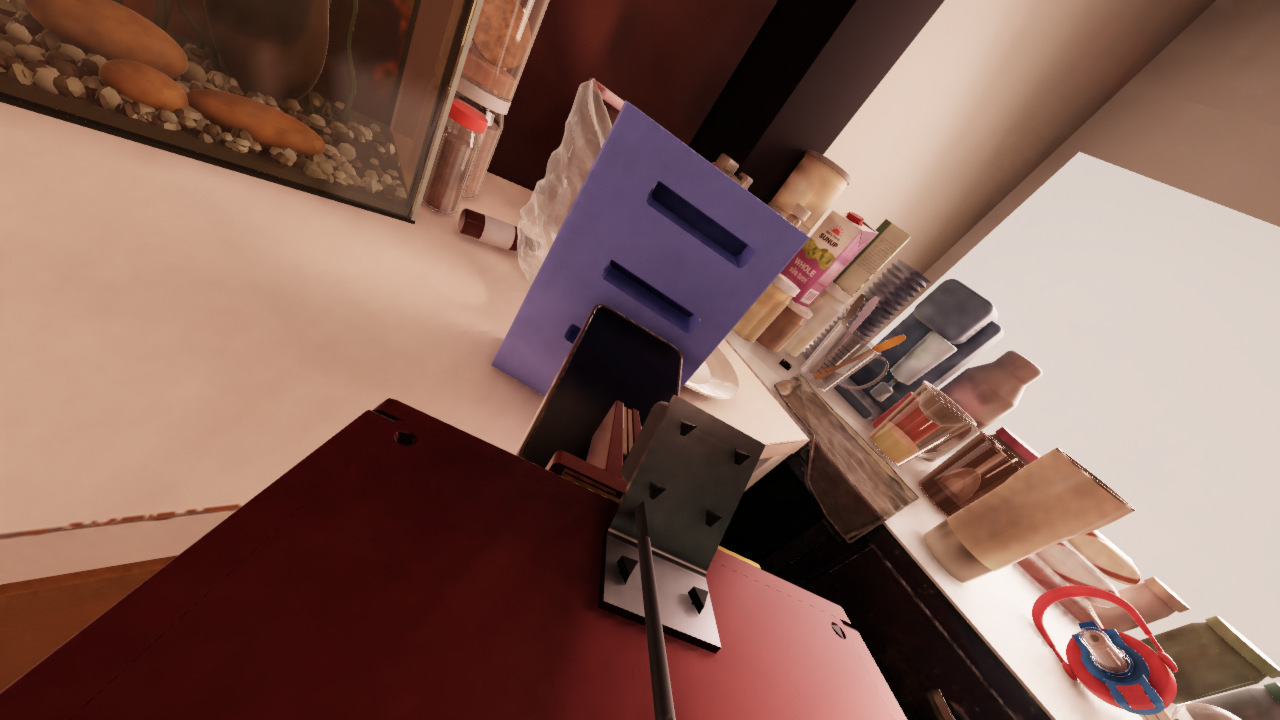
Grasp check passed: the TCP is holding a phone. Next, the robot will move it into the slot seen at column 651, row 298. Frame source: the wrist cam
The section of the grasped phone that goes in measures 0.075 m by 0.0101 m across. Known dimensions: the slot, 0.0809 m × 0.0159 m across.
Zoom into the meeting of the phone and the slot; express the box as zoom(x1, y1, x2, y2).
zoom(540, 220, 740, 420)
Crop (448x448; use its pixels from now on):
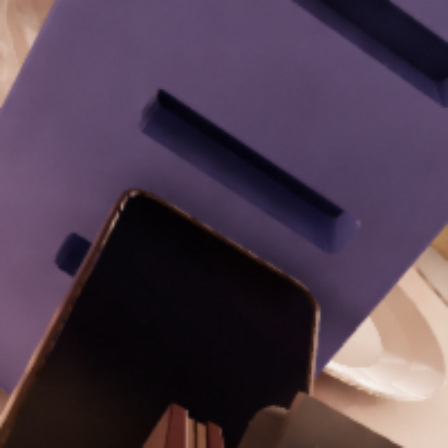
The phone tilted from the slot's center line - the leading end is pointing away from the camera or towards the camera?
towards
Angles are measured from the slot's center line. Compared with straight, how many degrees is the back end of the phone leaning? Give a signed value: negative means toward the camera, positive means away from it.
+6°
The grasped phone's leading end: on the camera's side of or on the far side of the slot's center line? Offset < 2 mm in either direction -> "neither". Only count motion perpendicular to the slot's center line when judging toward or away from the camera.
far side
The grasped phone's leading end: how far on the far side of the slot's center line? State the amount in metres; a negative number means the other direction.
0.0218
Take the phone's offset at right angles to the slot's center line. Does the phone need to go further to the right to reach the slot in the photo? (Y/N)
Y
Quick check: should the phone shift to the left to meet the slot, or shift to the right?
It should shift to the right.
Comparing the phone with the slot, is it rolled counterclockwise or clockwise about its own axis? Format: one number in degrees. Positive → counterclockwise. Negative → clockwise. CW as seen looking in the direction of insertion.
0
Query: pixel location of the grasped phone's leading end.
[221, 246]
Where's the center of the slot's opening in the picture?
[249, 175]
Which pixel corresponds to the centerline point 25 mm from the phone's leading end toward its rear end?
[209, 287]
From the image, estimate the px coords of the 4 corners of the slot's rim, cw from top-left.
[157, 85], [363, 223], [335, 258], [132, 126]
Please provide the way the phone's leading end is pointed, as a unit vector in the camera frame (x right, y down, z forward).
[0.14, -0.56, 0.82]
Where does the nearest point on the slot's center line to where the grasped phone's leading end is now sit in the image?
[244, 188]
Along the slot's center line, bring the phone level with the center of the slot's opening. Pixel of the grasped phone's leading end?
[226, 231]
